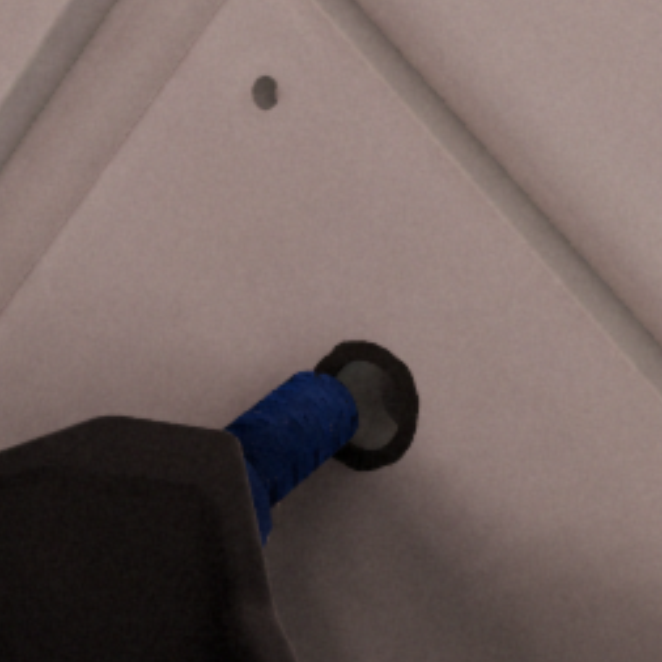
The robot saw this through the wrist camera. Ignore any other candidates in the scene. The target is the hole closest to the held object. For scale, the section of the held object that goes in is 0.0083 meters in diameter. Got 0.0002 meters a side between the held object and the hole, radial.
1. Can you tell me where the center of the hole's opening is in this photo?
(362, 406)

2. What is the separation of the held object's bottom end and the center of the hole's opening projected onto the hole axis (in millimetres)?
2 mm

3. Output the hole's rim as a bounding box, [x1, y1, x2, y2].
[325, 360, 400, 451]

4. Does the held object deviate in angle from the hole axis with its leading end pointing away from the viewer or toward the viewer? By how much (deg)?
away, 0.7 degrees

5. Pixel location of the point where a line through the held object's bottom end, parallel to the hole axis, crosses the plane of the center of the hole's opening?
(334, 404)

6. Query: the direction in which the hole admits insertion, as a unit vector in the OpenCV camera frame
[0.56, -0.08, 0.82]

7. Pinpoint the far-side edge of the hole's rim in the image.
(326, 415)

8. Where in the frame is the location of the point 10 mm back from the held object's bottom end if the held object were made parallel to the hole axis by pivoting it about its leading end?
(257, 425)

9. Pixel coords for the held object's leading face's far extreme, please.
(287, 418)

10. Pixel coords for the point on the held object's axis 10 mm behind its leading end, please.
(268, 451)

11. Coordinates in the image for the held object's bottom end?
(320, 408)

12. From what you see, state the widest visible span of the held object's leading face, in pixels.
86 px

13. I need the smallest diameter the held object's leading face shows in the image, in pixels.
67 px

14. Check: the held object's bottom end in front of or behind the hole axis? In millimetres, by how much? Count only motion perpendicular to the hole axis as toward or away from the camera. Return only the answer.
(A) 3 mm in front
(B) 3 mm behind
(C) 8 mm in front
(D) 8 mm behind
B

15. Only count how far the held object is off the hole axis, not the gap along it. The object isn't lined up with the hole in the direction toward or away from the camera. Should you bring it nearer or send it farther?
Nearer
